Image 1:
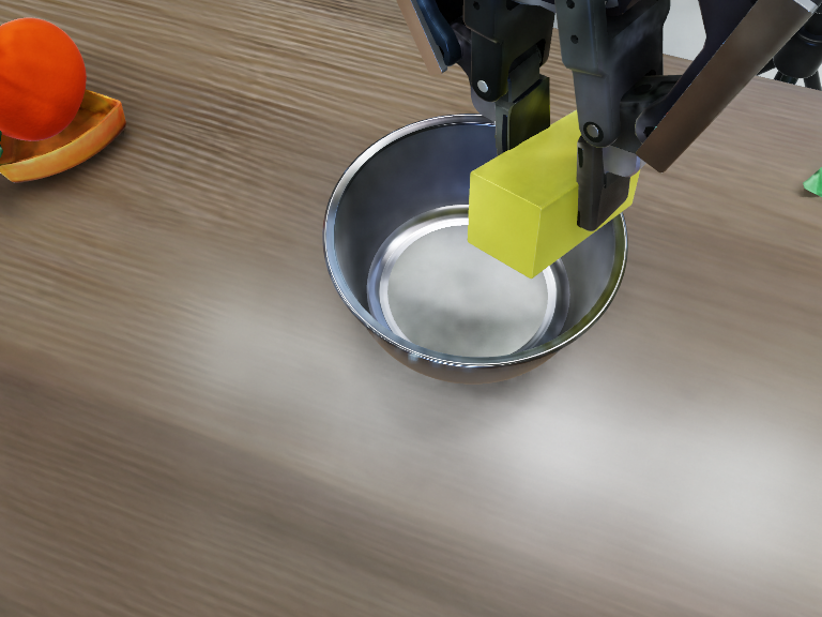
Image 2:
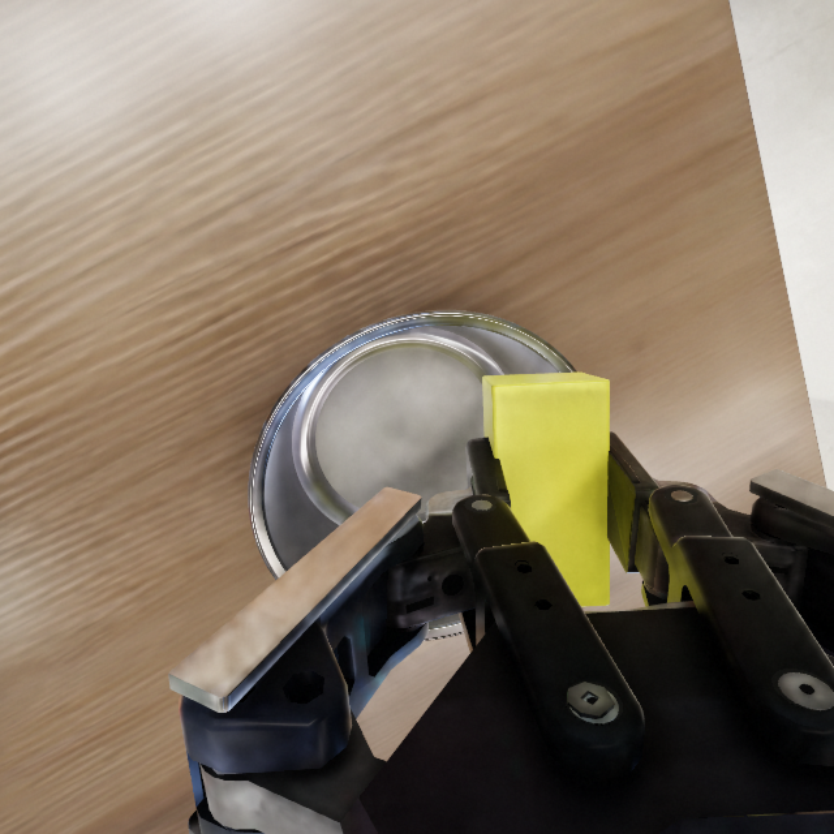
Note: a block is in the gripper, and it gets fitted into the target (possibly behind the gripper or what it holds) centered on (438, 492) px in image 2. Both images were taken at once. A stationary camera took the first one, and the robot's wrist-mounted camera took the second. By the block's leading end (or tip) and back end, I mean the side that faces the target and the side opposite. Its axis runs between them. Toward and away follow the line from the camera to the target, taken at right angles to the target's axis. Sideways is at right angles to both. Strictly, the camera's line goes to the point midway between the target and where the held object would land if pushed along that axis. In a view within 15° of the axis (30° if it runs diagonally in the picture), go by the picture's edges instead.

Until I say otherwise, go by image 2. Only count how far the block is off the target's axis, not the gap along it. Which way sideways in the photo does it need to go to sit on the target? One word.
left
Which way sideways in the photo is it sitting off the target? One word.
right
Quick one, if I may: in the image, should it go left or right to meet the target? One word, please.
left
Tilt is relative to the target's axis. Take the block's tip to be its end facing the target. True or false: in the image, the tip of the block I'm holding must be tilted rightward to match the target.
False
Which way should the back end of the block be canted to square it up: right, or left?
It should be canted right.
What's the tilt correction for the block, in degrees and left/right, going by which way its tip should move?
4° left
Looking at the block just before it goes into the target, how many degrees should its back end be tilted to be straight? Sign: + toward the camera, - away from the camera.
-17°
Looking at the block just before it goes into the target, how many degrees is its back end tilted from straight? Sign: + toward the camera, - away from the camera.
+17°
